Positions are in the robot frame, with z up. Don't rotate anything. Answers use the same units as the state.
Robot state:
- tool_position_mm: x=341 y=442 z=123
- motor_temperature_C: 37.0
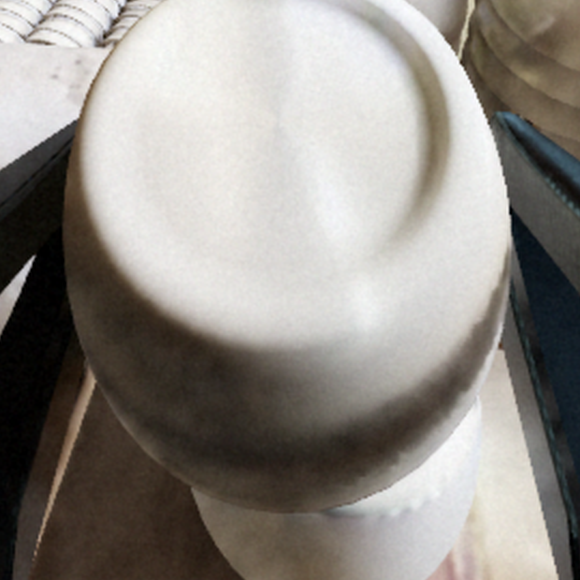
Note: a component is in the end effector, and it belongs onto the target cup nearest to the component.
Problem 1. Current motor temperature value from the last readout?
37.0 C
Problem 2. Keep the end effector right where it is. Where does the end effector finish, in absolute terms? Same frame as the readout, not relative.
x=341 y=442 z=123
